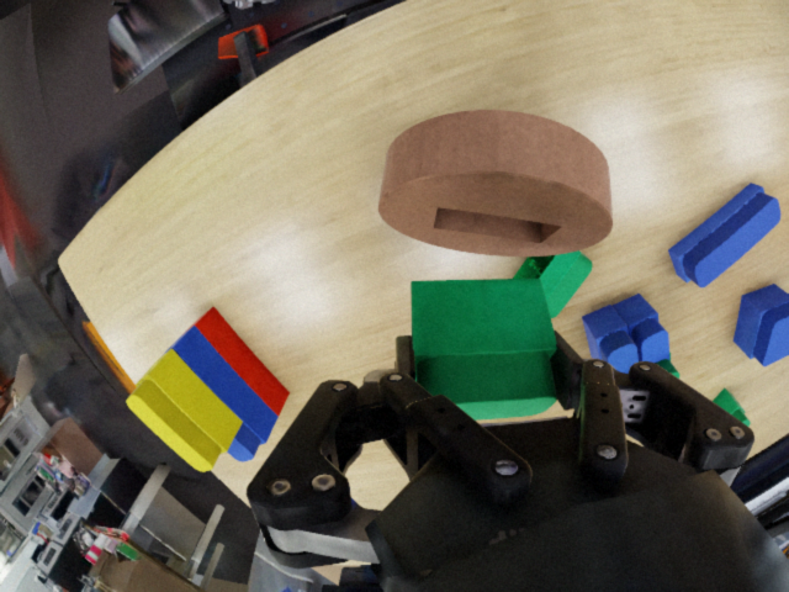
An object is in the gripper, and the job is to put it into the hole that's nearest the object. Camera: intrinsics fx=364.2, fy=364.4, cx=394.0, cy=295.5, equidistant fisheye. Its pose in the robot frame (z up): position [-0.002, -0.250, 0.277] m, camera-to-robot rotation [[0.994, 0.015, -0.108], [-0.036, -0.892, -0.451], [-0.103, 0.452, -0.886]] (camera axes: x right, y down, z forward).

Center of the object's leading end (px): [473, 297]
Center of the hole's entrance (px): [494, 226]
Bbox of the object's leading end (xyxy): [410, 278, 541, 315]
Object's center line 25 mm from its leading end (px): [479, 342]
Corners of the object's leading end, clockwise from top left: [410, 280], [541, 278], [525, 312], [411, 315]
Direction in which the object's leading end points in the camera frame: [0.00, -0.83, 0.56]
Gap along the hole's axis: 41.2 mm
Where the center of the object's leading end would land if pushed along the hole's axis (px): [480, 220]
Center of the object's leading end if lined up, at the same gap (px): [489, 301]
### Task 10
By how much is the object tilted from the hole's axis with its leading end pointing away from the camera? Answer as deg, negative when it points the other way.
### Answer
26
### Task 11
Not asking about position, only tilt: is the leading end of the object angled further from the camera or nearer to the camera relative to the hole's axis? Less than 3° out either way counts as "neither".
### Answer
Further
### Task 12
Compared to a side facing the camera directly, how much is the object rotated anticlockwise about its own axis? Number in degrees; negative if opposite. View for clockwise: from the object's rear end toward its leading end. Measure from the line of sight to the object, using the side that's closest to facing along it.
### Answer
-12
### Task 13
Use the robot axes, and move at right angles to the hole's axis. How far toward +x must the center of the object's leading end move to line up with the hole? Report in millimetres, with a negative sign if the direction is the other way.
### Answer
8.9
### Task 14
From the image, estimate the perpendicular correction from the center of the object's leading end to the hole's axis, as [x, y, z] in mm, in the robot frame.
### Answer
[8.9, -5.1, -5.9]
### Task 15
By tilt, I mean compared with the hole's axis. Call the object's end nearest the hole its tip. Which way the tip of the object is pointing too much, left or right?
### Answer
It points too much to the left.
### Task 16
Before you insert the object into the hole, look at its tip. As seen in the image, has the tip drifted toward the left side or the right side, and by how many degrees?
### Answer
The left side, 12 degrees
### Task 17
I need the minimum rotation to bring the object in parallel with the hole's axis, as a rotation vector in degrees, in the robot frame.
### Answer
[27, -8, -6]
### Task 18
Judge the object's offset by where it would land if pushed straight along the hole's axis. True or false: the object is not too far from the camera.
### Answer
True
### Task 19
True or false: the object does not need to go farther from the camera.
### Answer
False
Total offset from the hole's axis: 11.9 mm
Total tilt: 28°
